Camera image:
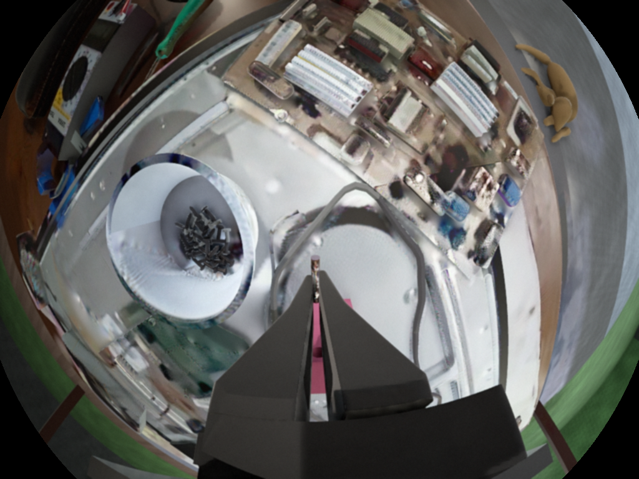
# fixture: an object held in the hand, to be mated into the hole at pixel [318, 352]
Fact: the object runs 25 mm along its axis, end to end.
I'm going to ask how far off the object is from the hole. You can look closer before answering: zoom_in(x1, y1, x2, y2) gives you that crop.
zoom_in(240, 220, 420, 400)
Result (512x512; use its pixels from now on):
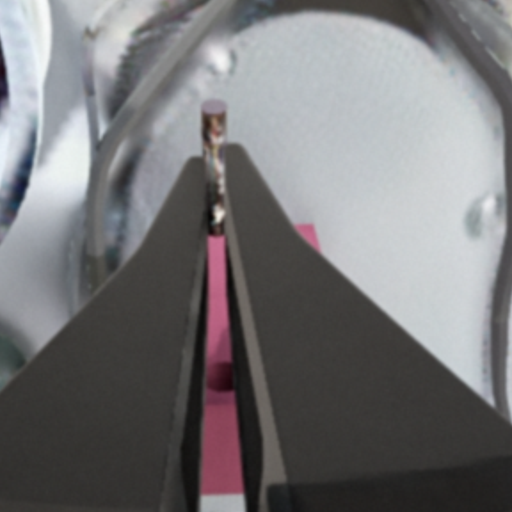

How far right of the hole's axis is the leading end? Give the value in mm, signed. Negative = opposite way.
0.0

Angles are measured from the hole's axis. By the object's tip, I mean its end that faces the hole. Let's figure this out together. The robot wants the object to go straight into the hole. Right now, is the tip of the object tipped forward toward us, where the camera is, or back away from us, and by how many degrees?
Back away from us, 9 degrees.

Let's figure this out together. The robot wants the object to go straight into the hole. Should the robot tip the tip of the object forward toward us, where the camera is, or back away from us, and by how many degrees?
Forward toward us, 9 degrees.

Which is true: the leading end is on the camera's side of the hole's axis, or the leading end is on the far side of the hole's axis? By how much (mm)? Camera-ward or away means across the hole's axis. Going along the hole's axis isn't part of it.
Far side, 8.0 mm

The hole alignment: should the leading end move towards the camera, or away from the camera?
Towards
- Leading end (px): (216, 229)
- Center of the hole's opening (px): (223, 376)
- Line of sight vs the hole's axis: 47 deg
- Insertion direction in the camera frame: [0.03, 0.96, 0.26]
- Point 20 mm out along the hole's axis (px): (219, 293)
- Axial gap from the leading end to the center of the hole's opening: 28.6 mm
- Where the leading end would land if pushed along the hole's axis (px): (222, 350)
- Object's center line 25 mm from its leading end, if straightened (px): (210, 97)
